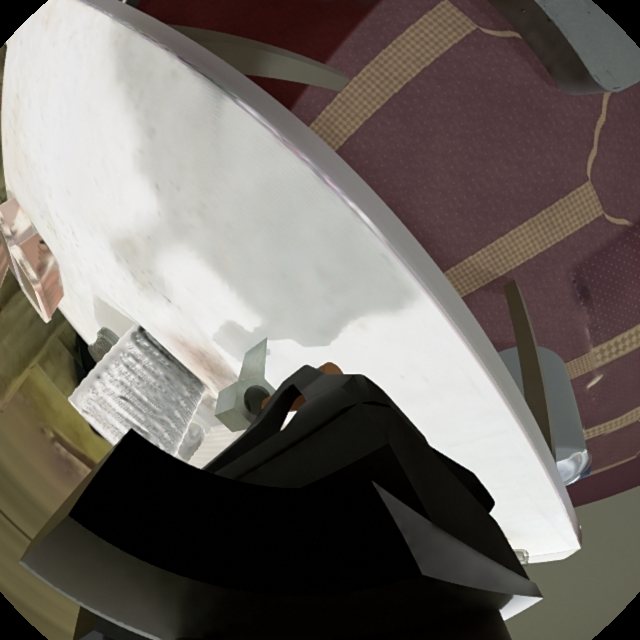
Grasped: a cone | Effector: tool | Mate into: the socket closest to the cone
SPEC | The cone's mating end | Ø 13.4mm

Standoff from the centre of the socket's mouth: 5.1 mm
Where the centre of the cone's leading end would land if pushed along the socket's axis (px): (261, 409)
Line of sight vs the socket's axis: 29.8°
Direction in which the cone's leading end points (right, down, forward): [-0.79, 0.41, 0.45]
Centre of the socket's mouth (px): (258, 400)
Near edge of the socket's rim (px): (244, 405)
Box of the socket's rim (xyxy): [243, 385, 271, 416]
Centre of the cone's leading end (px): (266, 407)
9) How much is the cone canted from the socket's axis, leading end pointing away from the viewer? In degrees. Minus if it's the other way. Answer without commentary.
-15.4
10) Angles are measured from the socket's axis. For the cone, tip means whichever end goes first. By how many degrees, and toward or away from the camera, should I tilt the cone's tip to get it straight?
15.4 degrees, away from the camera.
